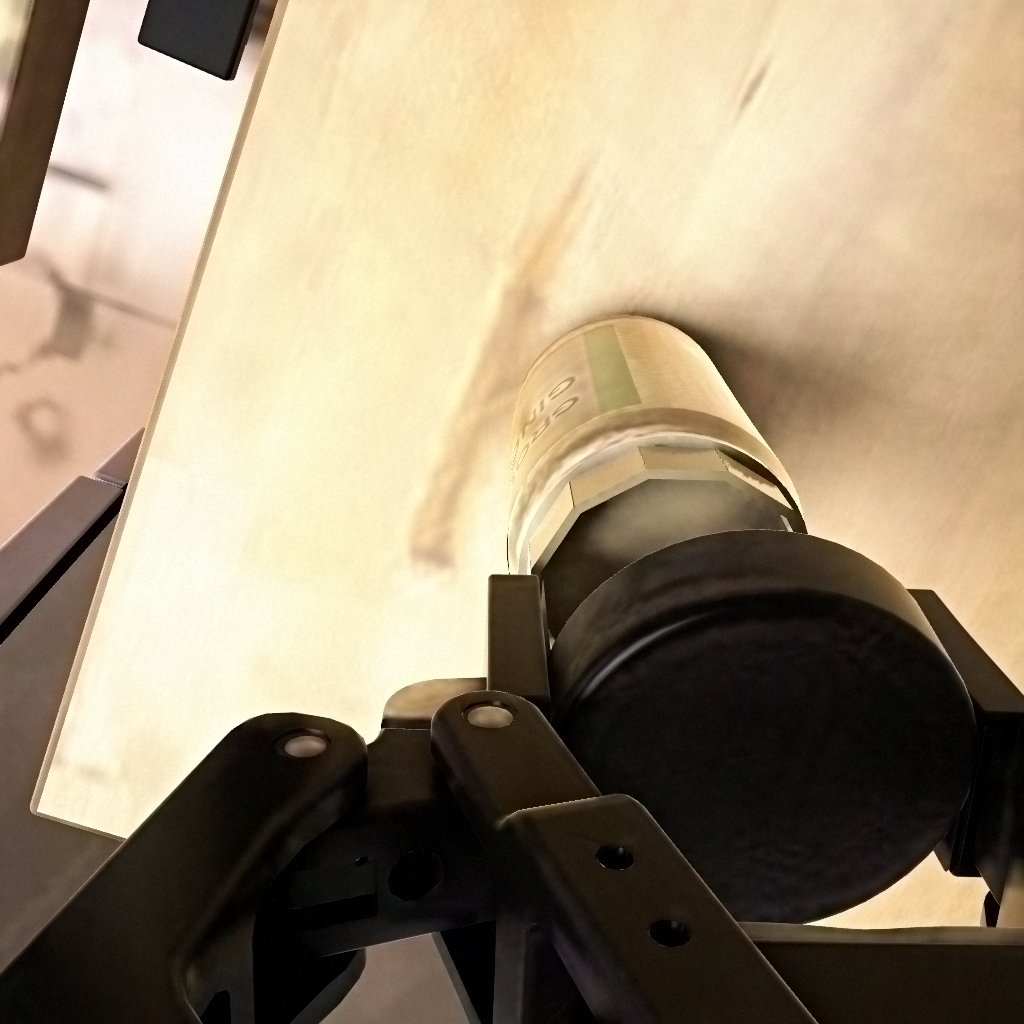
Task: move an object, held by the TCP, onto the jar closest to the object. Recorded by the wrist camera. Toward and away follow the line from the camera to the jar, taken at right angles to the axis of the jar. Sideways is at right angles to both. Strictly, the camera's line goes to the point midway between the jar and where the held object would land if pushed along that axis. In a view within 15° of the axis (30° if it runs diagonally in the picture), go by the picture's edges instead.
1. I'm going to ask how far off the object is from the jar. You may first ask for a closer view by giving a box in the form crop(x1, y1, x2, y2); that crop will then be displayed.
crop(434, 434, 1024, 1024)
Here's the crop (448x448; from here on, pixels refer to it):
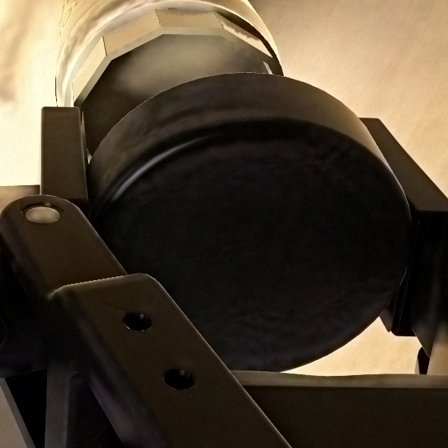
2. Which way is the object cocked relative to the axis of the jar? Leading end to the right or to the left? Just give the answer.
right
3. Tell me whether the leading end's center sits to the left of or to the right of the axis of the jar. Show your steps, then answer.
Leading end at (229, 202), jar at (183, 134)
Gap along the axis ≈ 25.4 mm
Pushed straight on, it lands at (203, 136)
Its miss has a component of 18.7 px to the right
Scale that way ≈ 5.37 px/mm
Offset = 18.7 / 5.37 = 3.5 mm
Answer: right
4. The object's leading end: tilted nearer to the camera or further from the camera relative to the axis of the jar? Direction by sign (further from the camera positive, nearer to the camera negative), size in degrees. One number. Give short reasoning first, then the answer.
If it were straight, the object would be seen about 31° from end-on
It's seen about 37° from end-on
Its back end leans 37 - 31 = 6° further from the camera, so its leading end points nearer to the camera
Answer: -6
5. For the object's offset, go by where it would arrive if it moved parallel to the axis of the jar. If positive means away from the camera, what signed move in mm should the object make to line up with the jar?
-1.9 mm
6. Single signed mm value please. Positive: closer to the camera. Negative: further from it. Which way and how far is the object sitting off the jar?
-1.9
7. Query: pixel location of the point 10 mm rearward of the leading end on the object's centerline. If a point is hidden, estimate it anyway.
(241, 241)
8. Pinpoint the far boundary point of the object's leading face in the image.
(269, 310)
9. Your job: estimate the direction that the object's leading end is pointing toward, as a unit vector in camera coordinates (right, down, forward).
[-0.01, -0.45, 0.89]
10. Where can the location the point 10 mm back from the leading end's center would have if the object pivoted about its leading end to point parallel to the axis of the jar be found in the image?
(242, 234)
